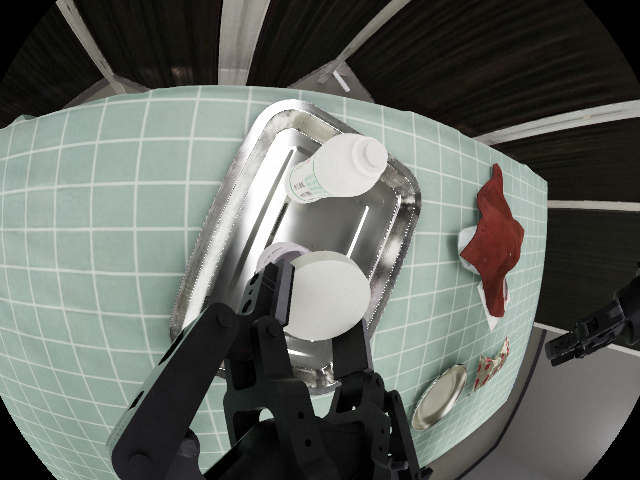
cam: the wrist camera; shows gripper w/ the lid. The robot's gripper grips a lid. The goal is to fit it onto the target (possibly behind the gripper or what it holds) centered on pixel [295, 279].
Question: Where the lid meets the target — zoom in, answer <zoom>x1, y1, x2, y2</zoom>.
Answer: <zoom>240, 180, 430, 370</zoom>
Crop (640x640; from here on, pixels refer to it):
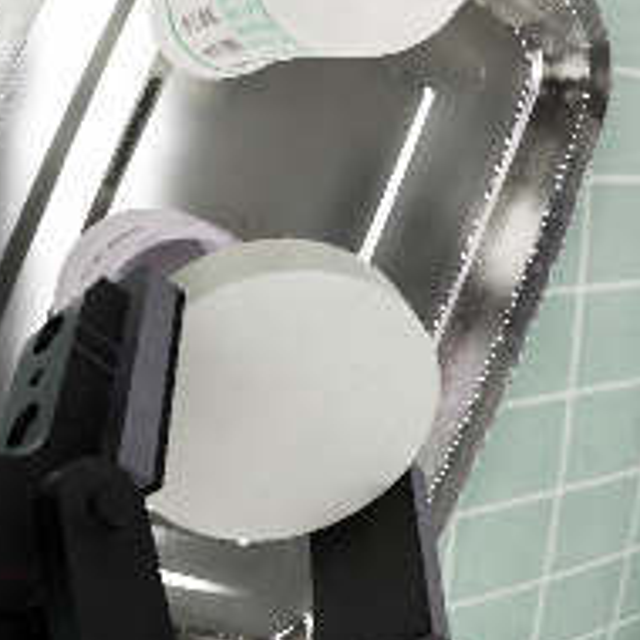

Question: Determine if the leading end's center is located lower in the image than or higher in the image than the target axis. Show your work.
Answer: Leading end at (267, 381), target at (188, 336)
Gap along the axis ≈ 38.8 mm
Pushed straight on, it lands at (199, 329)
Its miss has a component of 5.3 px toward the top of the picture
Scale that way ≈ 4.62 px/mm
Offset = 5.3 / 4.62 = 1.1 mm
Answer: Higher

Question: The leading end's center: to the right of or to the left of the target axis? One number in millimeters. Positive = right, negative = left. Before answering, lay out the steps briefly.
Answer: Leading end at (267, 381), target at (188, 336)
Gap along the axis ≈ 38.8 mm
Pushed straight on, it lands at (199, 329)
Its miss has a component of 11.3 px right
Scale that way ≈ 4.59 px/mm
Offset = 11.3 / 4.59 = 2.5 mm
Answer: 2.5

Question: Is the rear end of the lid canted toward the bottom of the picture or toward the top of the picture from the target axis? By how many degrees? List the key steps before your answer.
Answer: Leading end at (267, 381)
10 mm back along its center line: (280, 417)
If it were straight, that would be at (291, 399)
The difference has a component of 17.5 px toward the bottom of the picture
At about 5.98 px/mm, that's 17.5 / 5.98 = 2.9 mm
Its rear end leans asin(2.9 / 10) = 17° that way, so its leading end points toward the top of the picture
Answer: Down, 17°

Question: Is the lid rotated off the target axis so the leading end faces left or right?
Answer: Right

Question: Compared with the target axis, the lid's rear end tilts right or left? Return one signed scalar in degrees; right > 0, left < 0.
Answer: -8

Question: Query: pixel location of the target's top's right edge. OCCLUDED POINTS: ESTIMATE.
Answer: (288, 326)

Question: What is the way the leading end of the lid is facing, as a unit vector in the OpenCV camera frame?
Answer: [-0.21, -0.37, 0.90]

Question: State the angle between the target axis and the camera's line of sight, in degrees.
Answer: 21°

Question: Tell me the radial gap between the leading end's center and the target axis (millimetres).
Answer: 2.7 mm
